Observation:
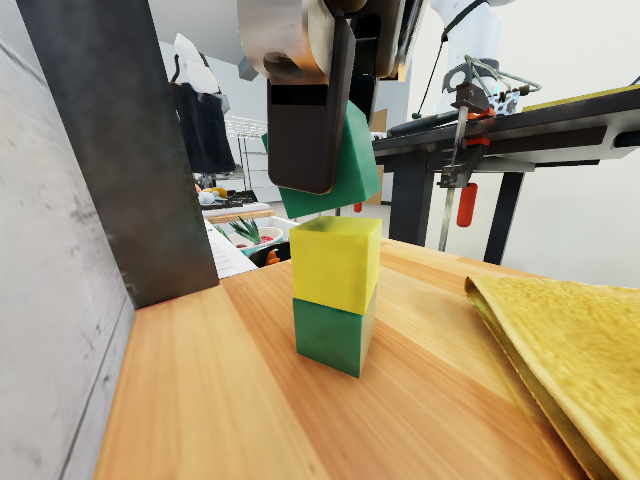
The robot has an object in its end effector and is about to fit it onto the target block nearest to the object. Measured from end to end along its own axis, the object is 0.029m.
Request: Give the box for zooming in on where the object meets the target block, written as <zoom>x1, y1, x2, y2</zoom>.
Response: <zoom>240, 90, 430, 280</zoom>
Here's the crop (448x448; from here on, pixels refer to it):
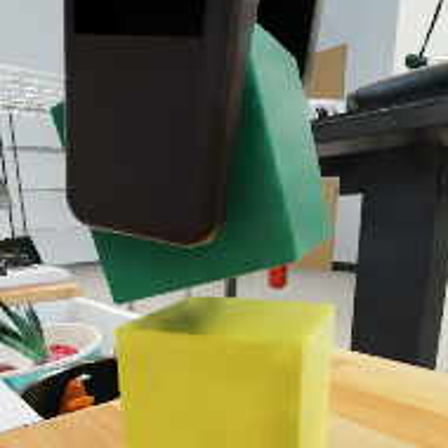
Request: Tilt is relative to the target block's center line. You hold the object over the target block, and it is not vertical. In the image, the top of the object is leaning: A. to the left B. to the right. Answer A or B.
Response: A
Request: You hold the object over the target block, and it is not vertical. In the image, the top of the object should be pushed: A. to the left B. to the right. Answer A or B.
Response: B
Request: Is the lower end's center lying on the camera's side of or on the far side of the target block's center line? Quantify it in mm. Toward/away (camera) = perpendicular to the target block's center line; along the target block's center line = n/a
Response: 0.7 mm to the far side
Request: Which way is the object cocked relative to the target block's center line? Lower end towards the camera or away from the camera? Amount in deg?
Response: 1.9 degrees towards
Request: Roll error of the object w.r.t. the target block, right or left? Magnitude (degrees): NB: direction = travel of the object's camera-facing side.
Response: 0.7 degrees left
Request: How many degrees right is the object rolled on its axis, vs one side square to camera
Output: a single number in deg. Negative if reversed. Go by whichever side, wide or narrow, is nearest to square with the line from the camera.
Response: -21.9
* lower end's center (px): (231, 268)
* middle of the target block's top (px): (233, 313)
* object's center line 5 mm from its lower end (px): (223, 238)
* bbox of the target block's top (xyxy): [111, 294, 336, 344]
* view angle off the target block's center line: 77.6 degrees
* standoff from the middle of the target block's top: 7.5 mm
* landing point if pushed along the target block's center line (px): (231, 312)
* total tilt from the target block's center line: 15.1 degrees
